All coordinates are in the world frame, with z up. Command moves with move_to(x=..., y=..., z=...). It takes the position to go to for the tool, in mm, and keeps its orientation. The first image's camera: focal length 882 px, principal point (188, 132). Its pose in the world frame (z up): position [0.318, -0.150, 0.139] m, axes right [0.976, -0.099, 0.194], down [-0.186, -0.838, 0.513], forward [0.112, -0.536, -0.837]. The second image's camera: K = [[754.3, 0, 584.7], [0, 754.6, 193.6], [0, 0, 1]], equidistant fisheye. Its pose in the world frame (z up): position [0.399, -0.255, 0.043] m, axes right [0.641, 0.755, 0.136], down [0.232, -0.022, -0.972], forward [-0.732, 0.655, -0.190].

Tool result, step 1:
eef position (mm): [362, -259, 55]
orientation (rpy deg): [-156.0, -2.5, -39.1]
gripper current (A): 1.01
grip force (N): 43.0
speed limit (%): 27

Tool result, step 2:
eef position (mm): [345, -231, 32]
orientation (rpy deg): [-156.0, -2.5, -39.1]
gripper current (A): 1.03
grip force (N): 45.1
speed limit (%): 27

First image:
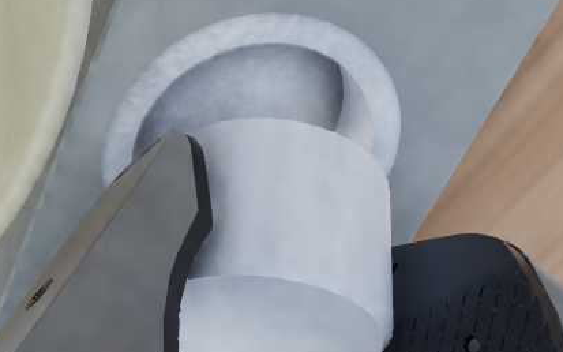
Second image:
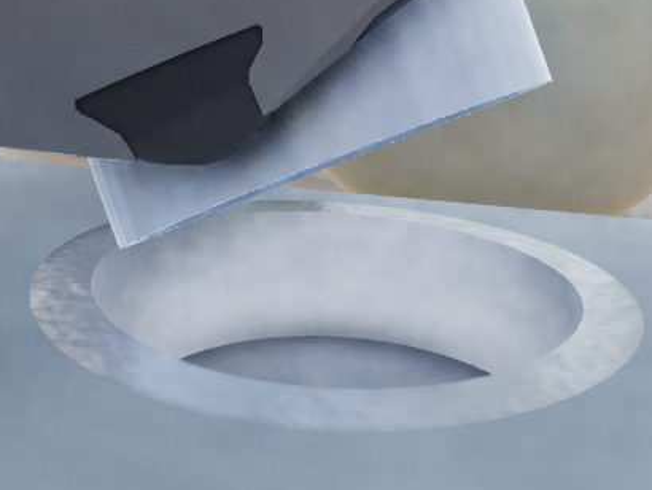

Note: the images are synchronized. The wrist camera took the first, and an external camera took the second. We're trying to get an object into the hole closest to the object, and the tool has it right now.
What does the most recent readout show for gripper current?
1.03 A
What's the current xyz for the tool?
[345, -231, 32]
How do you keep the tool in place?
move_to(x=345, y=-231, z=32)
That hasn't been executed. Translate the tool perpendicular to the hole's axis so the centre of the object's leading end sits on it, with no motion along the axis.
move_to(x=345, y=-230, z=32)
